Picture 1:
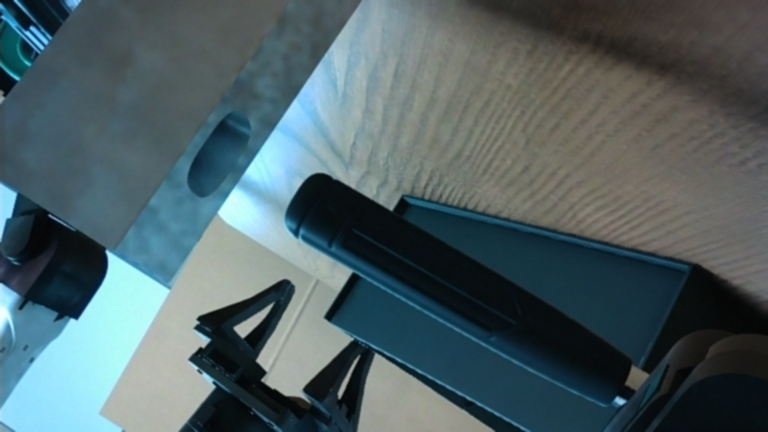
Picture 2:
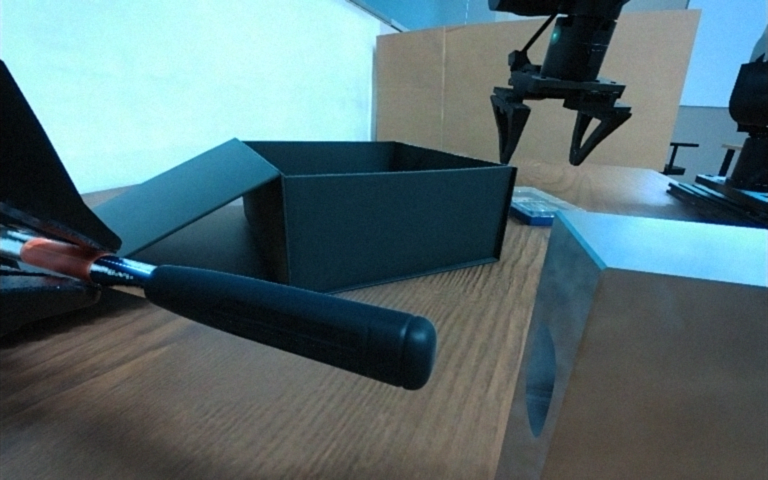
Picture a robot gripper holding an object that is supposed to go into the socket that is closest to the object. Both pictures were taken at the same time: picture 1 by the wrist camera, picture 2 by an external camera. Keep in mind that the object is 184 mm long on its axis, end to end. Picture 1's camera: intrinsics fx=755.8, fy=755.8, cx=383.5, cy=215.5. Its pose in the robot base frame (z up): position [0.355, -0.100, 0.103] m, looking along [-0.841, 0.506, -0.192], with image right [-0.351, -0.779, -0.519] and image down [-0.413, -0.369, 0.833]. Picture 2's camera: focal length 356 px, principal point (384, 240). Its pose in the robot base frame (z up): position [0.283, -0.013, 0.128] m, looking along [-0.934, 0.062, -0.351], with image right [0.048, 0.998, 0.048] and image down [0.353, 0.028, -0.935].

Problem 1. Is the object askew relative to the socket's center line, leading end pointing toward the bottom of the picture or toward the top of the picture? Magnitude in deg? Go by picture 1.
0.5 deg up
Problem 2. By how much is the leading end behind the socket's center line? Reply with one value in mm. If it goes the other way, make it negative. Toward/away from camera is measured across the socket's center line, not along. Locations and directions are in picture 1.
0
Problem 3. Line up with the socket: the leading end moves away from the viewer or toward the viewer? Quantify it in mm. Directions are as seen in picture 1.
0 mm
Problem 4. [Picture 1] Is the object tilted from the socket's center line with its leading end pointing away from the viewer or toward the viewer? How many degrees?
8.3 deg toward
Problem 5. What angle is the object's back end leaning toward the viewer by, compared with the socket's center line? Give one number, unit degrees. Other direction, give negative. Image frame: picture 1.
-8.3
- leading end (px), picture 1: (295, 196)
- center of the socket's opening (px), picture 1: (220, 154)
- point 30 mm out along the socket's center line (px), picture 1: (326, 214)
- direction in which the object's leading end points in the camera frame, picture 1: [-0.86, -0.49, 0.12]
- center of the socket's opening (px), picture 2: (538, 377)
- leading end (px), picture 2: (434, 357)
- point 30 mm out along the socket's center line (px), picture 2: (395, 351)
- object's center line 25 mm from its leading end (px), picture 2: (332, 330)
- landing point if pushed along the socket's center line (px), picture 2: (538, 376)
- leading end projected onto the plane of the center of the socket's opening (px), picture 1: (221, 154)
